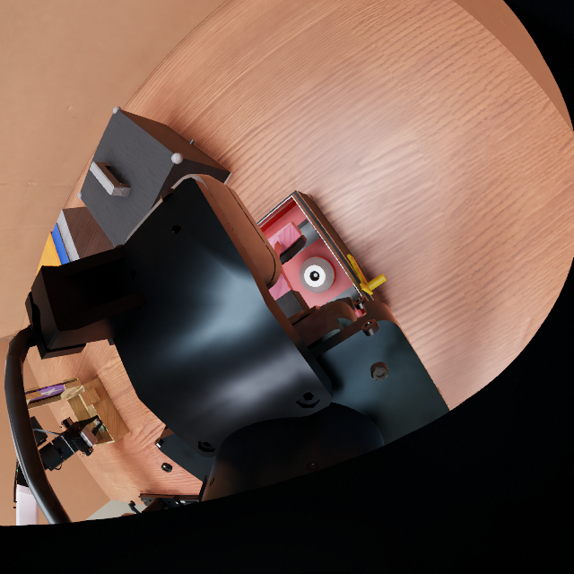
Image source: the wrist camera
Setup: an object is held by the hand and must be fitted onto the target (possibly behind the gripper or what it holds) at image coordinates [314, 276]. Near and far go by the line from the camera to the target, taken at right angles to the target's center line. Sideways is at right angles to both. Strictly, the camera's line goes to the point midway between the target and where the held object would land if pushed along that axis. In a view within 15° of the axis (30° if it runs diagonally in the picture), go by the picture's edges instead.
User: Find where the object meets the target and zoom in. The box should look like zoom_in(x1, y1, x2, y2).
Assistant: zoom_in(200, 210, 370, 380)
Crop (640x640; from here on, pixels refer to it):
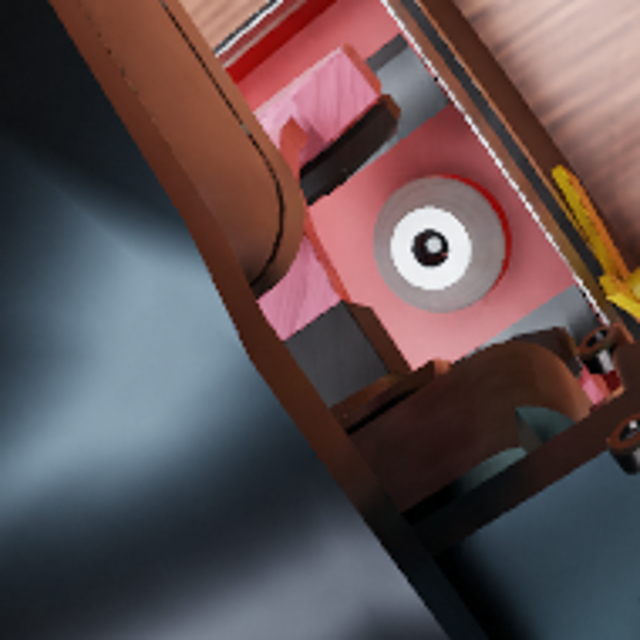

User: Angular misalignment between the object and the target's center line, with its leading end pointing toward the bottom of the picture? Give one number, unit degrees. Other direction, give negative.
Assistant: -15

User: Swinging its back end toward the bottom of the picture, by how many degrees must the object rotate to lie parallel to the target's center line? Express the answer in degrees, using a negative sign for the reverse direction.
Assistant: -15

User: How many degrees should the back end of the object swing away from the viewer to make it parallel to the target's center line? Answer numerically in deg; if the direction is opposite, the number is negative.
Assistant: 10

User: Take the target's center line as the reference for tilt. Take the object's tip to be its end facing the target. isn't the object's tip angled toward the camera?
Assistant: no

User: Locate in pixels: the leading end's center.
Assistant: (414, 256)

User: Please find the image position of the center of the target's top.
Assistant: (430, 248)

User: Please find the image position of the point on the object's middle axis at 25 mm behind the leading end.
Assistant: (411, 288)

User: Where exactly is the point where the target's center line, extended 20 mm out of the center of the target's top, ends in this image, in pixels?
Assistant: (408, 259)

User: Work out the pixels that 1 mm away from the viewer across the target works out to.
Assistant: 3.5

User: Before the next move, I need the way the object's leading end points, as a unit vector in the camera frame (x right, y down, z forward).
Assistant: [0.10, -0.32, 0.94]

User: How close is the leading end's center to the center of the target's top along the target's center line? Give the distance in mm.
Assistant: Can't tell exactly at this size: about 0 to 27 mm. A closer look would settle it.

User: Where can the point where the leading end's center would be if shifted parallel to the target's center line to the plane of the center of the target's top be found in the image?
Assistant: (431, 248)

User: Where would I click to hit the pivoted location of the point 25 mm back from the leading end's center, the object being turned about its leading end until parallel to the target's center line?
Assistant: (382, 271)

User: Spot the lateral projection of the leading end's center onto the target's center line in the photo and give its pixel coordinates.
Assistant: (412, 257)
